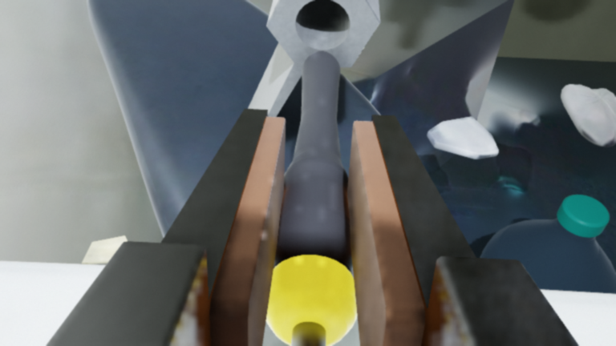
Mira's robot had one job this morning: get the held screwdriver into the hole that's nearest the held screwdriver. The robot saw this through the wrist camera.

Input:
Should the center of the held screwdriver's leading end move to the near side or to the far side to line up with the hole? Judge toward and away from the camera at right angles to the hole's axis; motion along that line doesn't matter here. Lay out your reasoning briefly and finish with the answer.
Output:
Leading end at [321, 61], hole at [322, 25]
Gap along the axis ≈ 1.7 mm
Pushed straight in, it lands at [321, 58]
Its miss has a component of 32.7 px to the far side
Scale that way ≈ 3.7 px/mm
Offset = 32.7 / 3.7 = 8.8 mm
Answer: Near side

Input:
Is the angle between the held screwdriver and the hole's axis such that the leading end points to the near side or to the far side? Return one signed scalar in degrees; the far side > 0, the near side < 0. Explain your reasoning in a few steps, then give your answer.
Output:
Leading end at [321, 61]
50 mm back along its center line: [315, 193]
If it were straight, that would be at [309, 209]
The difference has a component of 15.4 px to the near side
At about 3.98 px/mm, that's 15.4 / 3.98 = 3.9 mm
Its rear end leans asin(3.9 / 50) = 4° that way, so its leading end points to the far side
Answer: 4

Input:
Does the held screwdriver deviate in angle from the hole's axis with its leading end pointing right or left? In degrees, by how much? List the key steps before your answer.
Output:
Leading end at [321, 61]
50 mm back along its center line: [315, 193]
If it were straight, that would be at [309, 209]
The difference has a component of 4.9 px right
At about 5.75 px/mm, that's 4.9 / 5.75 = 0.9 mm
Its rear end leans asin(0.9 / 50) = 1° that way, so its leading end points left
Answer: Left, 1°

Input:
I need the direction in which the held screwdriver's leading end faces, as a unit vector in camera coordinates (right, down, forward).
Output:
[0.04, -0.62, 0.78]
